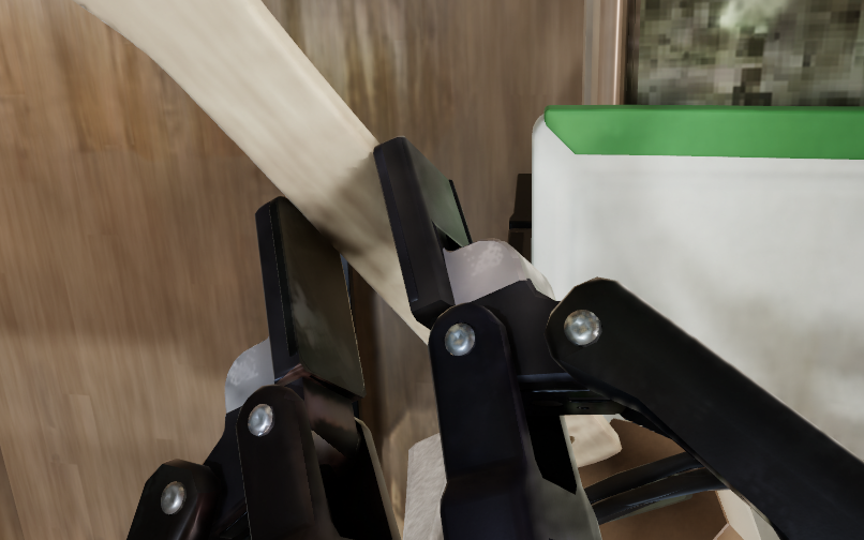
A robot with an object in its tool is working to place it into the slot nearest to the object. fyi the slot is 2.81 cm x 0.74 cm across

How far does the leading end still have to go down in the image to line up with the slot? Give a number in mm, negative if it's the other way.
14.3
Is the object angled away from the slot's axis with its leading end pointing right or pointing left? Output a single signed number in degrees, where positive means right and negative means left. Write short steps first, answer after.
Leading end at (582, 458)
50 mm back along its center line: (522, 390)
If it were straight, that would be at (513, 397)
The difference has a component of 9.8 px right
At about 3.42 px/mm, that's 9.8 / 3.42 = 2.9 mm
Its tail end leans asin(2.9 / 50) = 3° that way, so its leading end points left
Final answer: -3
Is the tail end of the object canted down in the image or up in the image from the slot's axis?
up
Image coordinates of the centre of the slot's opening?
(637, 498)
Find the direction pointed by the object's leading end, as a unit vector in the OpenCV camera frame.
[0.49, 0.62, 0.61]
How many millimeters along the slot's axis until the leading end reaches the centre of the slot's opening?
2.1 mm
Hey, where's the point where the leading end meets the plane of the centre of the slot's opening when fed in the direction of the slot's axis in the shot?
(584, 460)
